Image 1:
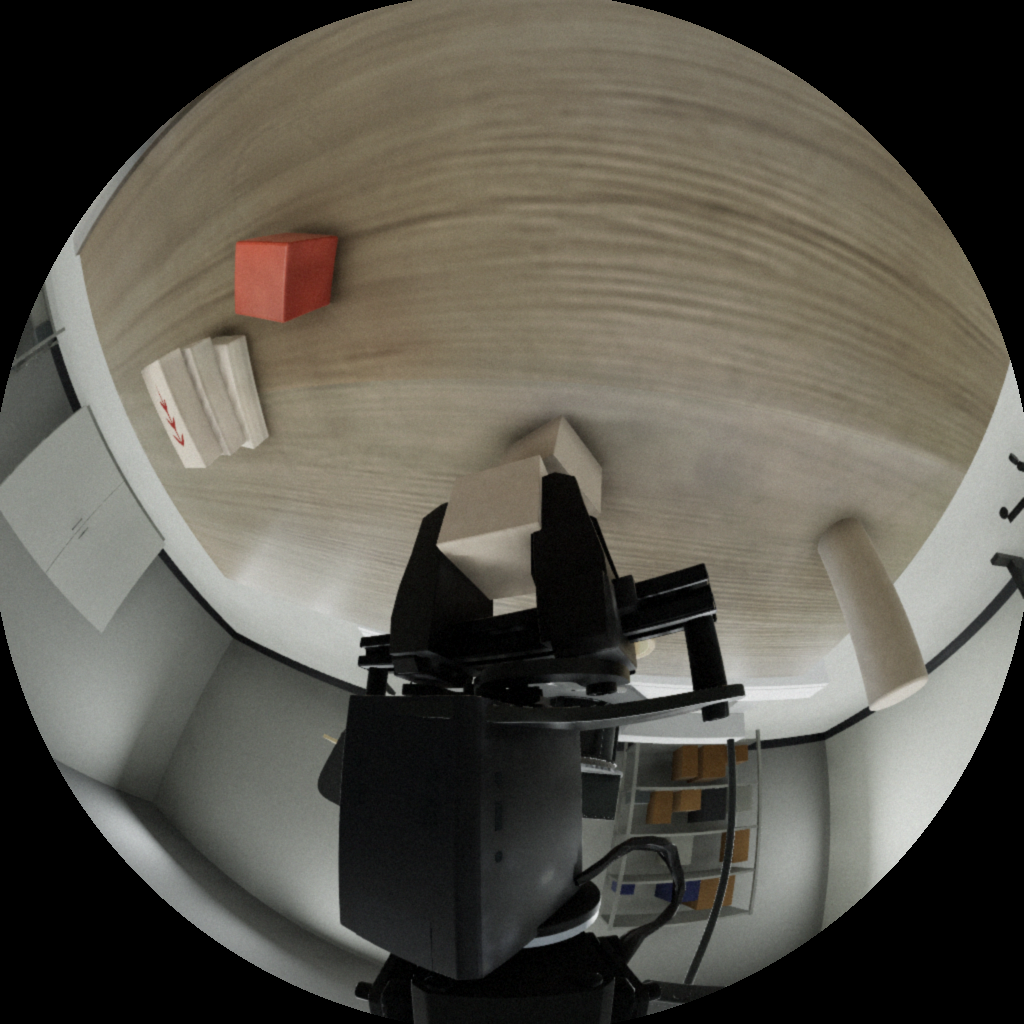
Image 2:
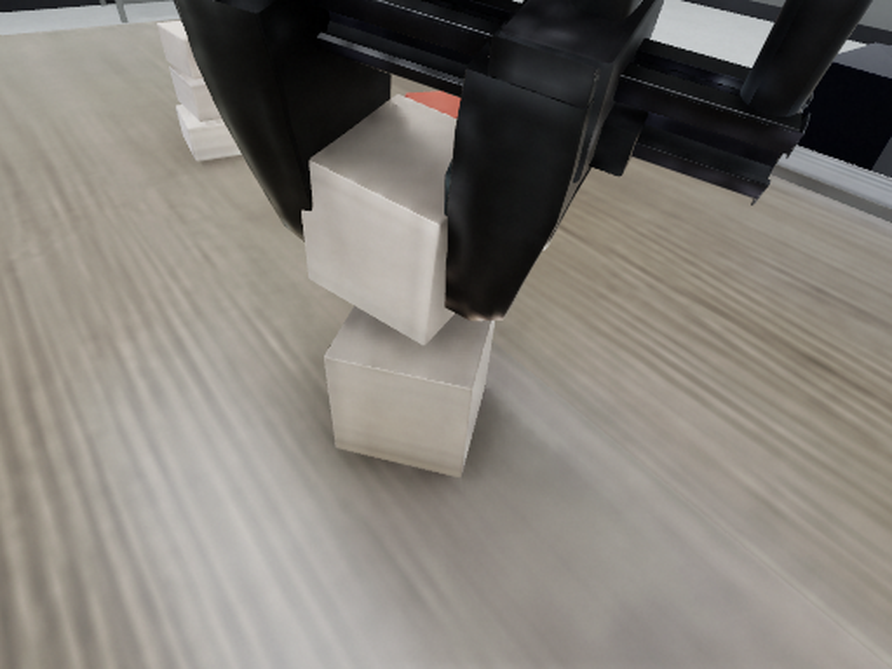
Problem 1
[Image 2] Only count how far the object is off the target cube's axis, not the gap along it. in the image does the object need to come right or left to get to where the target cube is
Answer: right

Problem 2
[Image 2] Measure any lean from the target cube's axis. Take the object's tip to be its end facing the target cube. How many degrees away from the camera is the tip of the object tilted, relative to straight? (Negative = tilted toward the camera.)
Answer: 7.4°

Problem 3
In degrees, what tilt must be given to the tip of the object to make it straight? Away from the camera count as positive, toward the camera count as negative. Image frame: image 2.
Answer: -7.4°

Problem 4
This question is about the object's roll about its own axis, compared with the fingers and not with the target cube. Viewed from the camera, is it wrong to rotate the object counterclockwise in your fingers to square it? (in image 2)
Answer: No

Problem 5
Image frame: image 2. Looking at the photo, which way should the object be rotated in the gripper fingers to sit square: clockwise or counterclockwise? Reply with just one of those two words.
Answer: counterclockwise

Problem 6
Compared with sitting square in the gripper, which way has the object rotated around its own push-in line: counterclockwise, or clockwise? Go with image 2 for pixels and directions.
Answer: It has rotated clockwise, by 6.6 degrees.

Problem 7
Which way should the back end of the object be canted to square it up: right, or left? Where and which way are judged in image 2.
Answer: It should be canted left.

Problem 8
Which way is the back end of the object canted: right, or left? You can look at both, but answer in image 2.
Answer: It's canted right.

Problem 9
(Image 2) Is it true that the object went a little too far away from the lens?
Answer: Yes

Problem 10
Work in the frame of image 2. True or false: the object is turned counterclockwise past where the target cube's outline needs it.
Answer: False

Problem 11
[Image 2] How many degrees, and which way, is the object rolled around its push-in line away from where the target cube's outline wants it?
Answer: 18.7° clockwise.

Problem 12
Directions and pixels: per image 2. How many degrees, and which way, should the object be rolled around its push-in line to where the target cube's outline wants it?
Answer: 18.7° counterclockwise.
